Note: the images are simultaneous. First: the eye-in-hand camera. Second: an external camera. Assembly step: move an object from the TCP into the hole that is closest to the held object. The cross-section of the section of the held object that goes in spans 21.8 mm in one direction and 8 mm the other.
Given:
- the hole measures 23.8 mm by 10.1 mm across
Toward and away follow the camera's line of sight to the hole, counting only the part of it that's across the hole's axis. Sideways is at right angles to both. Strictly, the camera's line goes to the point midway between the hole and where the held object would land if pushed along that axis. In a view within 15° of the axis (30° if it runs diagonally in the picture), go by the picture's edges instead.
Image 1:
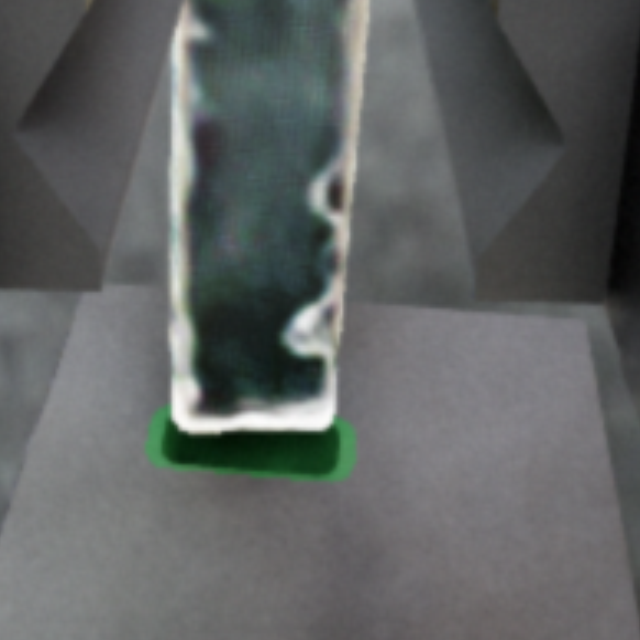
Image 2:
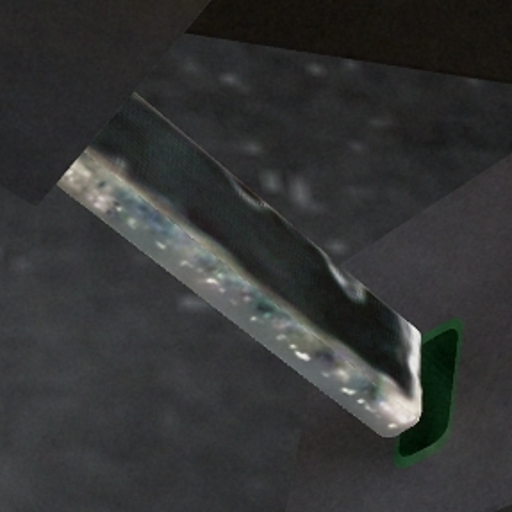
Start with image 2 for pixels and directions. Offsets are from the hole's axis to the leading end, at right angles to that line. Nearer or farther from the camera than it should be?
farther

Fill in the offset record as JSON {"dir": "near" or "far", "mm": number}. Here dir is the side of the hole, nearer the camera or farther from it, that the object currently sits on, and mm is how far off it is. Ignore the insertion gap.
{"dir": "far", "mm": 1}

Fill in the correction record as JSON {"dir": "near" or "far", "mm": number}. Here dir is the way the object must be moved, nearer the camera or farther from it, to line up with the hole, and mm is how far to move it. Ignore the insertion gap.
{"dir": "near", "mm": 1}

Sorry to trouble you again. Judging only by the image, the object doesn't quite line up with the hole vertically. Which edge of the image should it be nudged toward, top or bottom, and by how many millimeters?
Top, 2 mm

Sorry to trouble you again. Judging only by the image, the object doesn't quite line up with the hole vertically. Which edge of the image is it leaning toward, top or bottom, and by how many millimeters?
Bottom, 2 mm

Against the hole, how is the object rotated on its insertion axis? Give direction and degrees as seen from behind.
Anticlockwise 8°
